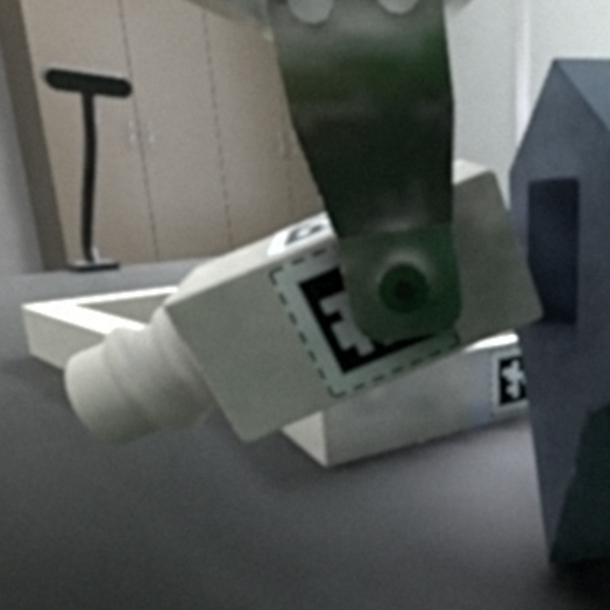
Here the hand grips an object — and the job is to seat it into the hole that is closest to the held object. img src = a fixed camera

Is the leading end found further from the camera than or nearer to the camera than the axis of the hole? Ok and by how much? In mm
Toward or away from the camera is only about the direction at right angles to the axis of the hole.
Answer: nearer, 0.8 mm

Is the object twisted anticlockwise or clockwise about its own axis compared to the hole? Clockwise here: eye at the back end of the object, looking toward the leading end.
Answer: clockwise

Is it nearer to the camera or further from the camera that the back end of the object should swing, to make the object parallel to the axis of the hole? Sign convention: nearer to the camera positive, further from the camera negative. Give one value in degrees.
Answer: 4.1

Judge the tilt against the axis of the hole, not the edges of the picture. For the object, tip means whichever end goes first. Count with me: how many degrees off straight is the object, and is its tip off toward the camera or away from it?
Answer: 4.1 degrees, toward the camera.

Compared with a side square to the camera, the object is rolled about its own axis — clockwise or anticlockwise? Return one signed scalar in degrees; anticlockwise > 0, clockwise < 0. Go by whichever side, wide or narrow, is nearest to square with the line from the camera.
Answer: -13.8

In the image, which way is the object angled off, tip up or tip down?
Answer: Tip up

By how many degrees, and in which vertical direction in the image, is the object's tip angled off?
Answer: 20.0° up
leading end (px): (501, 232)
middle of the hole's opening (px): (549, 261)
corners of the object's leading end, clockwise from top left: (462, 158), (494, 166), (545, 317), (506, 281)
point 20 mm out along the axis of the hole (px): (457, 265)
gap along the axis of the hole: 10.6 mm
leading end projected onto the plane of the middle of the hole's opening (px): (550, 231)
